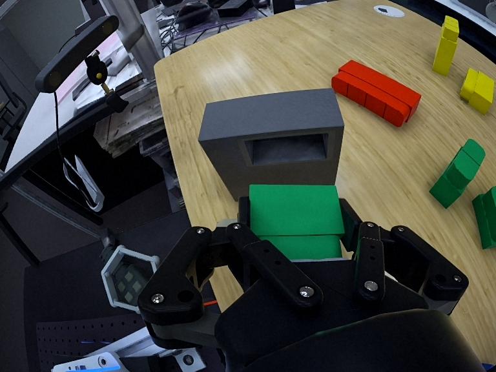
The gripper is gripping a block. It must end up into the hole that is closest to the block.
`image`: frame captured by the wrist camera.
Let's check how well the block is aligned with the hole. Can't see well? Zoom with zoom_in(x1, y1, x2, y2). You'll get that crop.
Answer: zoom_in(170, 80, 400, 310)
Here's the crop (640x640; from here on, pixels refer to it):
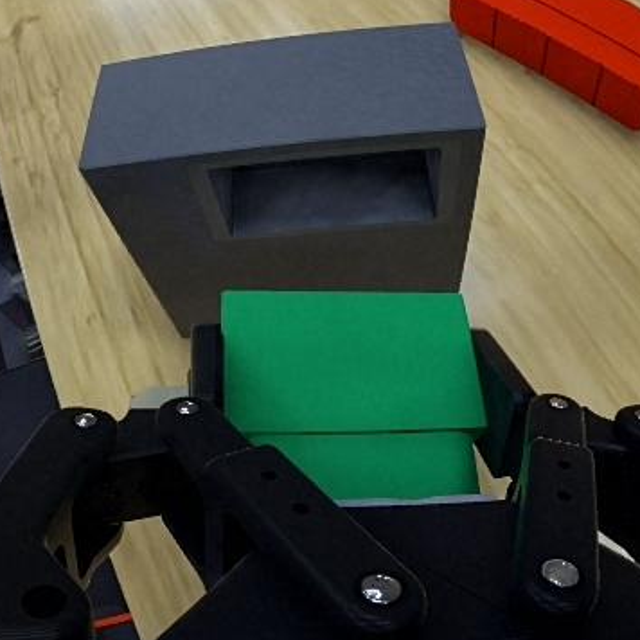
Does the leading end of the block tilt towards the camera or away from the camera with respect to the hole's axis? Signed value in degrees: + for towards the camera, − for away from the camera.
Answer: -4
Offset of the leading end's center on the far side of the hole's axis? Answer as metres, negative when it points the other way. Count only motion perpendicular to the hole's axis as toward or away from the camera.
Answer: 0.0093
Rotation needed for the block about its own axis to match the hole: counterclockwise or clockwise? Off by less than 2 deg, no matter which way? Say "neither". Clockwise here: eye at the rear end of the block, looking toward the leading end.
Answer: Counterclockwise
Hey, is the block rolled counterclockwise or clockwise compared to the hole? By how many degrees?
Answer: 13 deg clockwise
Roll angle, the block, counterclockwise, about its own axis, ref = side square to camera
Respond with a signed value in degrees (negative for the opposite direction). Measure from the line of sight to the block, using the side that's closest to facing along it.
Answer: -12
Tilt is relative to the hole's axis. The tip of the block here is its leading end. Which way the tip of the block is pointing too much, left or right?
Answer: It points too much to the left.
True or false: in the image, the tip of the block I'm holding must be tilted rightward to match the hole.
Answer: True
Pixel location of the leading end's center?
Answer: (337, 323)
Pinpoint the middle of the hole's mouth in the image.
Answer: (328, 194)
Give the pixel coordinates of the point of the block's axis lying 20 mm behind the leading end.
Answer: (343, 390)
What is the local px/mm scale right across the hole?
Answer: 3.5
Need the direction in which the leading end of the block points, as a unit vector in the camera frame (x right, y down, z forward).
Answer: [0.01, -0.83, 0.56]
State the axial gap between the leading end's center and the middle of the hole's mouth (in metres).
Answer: 0.0370
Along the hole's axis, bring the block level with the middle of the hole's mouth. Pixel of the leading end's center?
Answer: (330, 213)
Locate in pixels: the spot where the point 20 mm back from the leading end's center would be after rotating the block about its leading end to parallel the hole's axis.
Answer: (340, 393)
